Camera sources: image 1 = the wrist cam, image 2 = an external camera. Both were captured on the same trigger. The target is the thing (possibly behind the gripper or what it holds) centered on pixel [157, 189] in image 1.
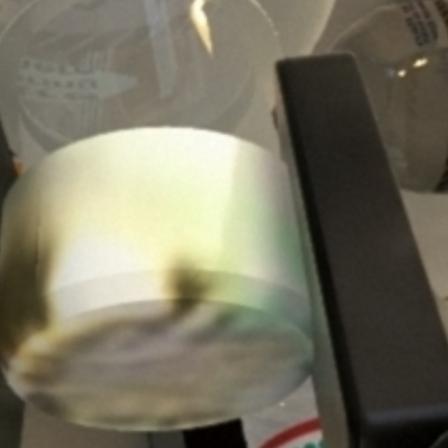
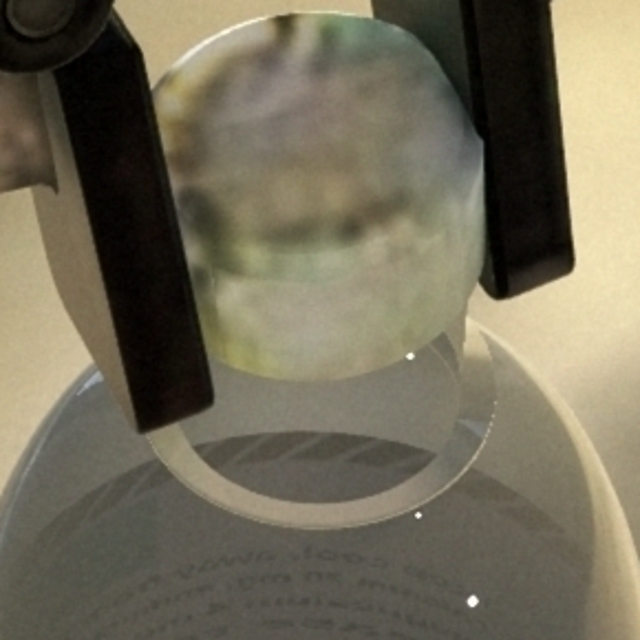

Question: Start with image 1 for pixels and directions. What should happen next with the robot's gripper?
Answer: Tilt the gripped cap's tail end 7° right and 4° towards the camera, pivoting on its leading end. Move the gripped cap 0.5 mm right. Then guide it straight on.
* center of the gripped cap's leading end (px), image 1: (157,223)
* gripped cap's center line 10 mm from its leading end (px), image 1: (161,326)
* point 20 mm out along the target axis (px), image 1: (194,387)
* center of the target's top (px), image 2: (321,273)
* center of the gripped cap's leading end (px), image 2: (316,242)
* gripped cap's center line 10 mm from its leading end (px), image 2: (308,163)
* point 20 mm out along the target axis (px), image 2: (327,91)
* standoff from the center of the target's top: 3.8 mm
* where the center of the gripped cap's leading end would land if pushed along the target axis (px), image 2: (315,275)
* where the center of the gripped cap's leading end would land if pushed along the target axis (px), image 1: (151,191)
